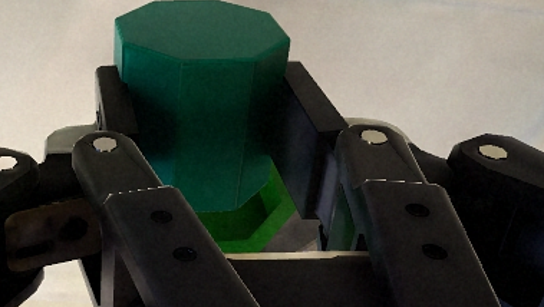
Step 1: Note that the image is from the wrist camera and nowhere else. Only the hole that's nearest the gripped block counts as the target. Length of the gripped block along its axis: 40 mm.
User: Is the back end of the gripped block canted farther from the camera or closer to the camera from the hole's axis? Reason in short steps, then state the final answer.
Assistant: If it were straight, the gripped block would be seen about 45° from end-on
It's seen about 57° from end-on
Its back end leans 57 - 45 = 12° farther from the camera, so its leading end points closer to the camera
Answer: Farther
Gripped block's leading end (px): (187, 170)
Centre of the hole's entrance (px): (198, 184)
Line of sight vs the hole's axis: 44°
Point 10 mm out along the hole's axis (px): (202, 157)
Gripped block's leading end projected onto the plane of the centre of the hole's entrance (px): (186, 183)
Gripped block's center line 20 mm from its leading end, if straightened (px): (193, 111)
